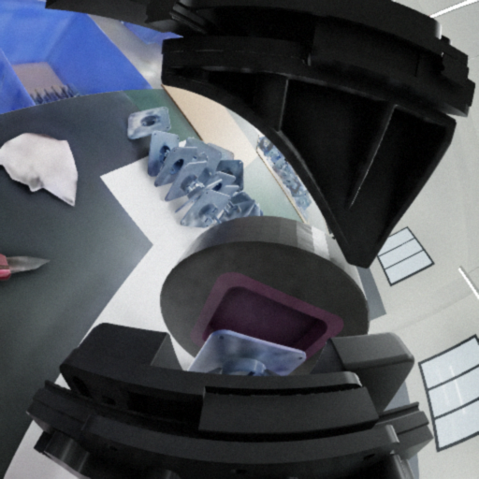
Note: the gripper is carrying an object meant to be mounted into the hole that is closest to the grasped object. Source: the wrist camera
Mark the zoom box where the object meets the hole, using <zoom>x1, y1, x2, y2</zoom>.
<zoom>150, 219, 410, 479</zoom>
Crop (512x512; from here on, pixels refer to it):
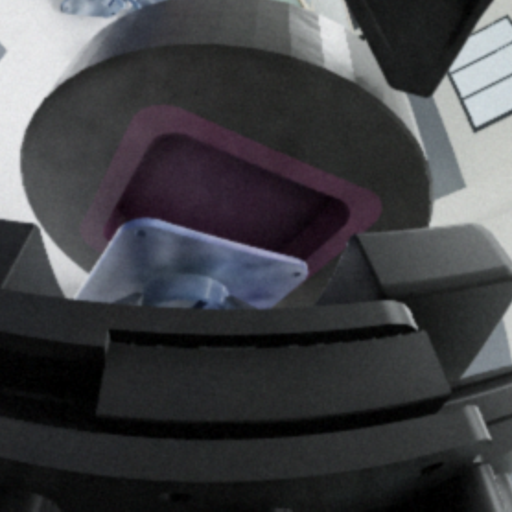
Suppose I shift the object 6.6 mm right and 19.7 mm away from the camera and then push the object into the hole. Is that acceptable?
No. That move goes the wrong way. Swing the object's back end 10° left, pivoting on its leading end. Twist it 2° counterclockwise, as seen from its back end. Move the object 6.6 mm right and 19.7 mm toward the camera. Then push it straight in.
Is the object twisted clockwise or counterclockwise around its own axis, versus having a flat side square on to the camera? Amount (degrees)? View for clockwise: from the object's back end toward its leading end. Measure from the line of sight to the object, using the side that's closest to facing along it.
clockwise, 25°
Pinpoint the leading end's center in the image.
(185, 289)
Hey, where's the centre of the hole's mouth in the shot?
(217, 230)
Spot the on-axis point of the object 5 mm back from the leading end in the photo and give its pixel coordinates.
(184, 301)
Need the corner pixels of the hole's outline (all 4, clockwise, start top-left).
(161, 122), (362, 208), (255, 300), (97, 239)
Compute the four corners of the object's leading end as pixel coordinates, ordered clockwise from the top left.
(130, 208), (317, 261), (221, 340), (69, 303)
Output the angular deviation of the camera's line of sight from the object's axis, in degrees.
59°
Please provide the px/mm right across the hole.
3.0
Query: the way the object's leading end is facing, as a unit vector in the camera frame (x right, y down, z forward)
[0.03, -0.48, 0.88]
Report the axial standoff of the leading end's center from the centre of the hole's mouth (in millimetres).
13.8 mm
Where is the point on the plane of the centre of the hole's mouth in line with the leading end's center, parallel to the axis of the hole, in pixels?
(192, 258)
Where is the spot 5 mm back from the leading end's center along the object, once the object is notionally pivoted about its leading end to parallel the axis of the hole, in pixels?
(182, 301)
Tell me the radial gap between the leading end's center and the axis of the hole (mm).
20.8 mm
